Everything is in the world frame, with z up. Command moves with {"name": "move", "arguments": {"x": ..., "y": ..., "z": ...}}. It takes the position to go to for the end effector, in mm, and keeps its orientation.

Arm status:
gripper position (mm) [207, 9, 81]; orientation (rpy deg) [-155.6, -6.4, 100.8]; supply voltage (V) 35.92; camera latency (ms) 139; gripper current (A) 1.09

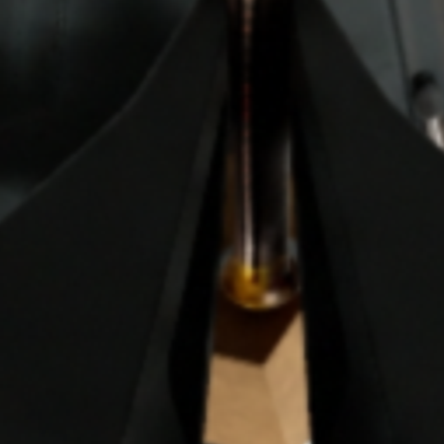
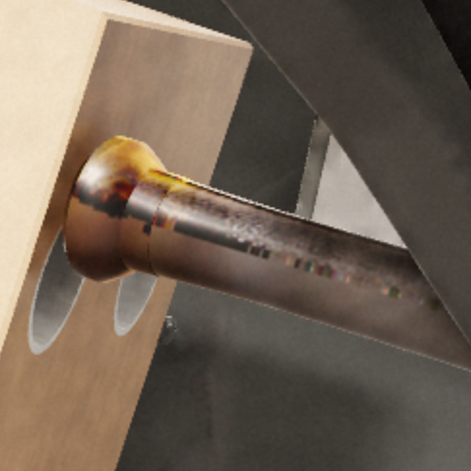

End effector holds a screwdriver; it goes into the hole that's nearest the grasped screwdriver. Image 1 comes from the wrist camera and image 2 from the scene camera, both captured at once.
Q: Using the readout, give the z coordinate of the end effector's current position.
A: 81
